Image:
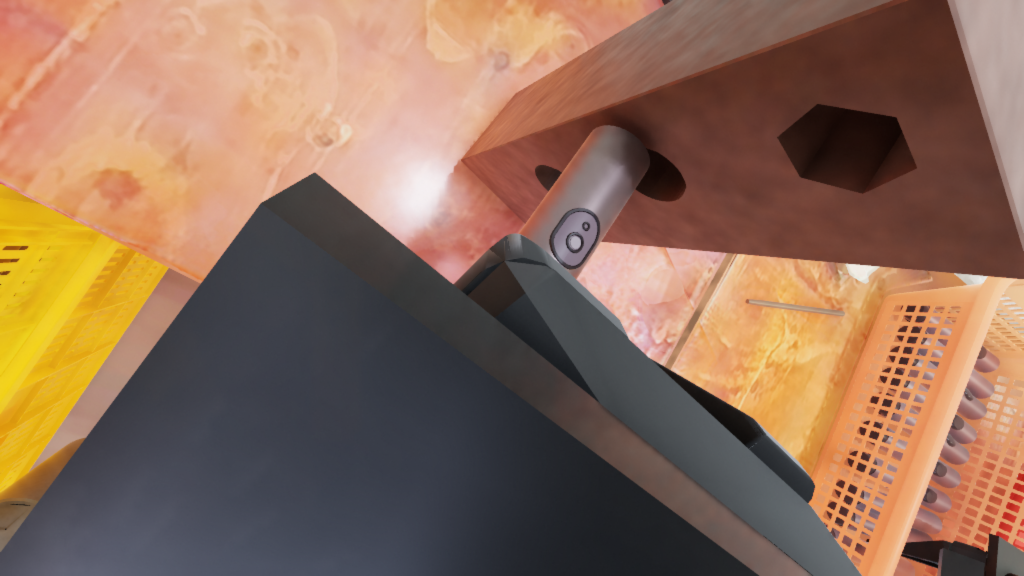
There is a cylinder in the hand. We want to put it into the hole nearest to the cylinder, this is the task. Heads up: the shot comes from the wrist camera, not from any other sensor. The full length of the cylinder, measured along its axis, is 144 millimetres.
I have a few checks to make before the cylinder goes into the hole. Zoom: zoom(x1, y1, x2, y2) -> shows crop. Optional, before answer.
zoom(510, 0, 820, 310)
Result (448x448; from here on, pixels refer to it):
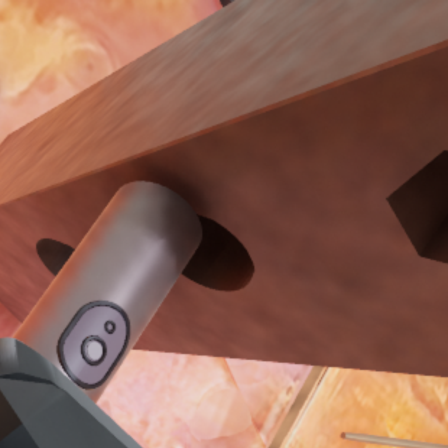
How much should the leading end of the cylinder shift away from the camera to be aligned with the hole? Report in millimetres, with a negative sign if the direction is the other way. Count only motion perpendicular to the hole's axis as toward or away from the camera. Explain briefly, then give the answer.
Leading end at (156,220), hole at (200,252)
Gap along the axis ≈ 4.8 mm
Pushed straight in, it lands at (168,205)
Its miss has a component of 19.8 px closer to the camera
Scale that way ≈ 2.32 px/mm
Offset = 19.8 / 2.32 = 8.5 mm
=> 8.5
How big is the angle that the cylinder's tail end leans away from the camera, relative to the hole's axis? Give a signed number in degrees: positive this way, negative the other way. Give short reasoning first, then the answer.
Leading end at (156,220)
30 mm back along its center line: (89,318)
If it were straight, that would be at (81,319)
The difference has a component of 5.3 px closer to the camera
At about 1.58 px/mm, that's 5.3 / 1.58 = 3.4 mm
Its tail end leans asin(3.4 / 30) = 7° that way, so its leading end points farther from the camera
=> -7
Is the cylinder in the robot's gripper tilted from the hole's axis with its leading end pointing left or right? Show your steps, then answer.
Leading end at (156,220)
30 mm back along its center line: (89,318)
If it were straight, that would be at (81,319)
The difference has a component of 6.3 px right
At about 4.51 px/mm, that's 6.3 / 4.51 = 1.4 mm
Its tail end leans asin(1.4 / 30) = 3° that way, so its leading end points left
=> left
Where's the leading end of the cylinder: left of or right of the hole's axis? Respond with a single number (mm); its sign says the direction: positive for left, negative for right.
12.9
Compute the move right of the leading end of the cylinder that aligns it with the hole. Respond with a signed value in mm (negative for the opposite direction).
12.9
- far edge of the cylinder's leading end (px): (141,245)
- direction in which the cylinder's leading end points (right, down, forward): [0.55, -0.79, 0.26]
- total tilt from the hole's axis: 7°
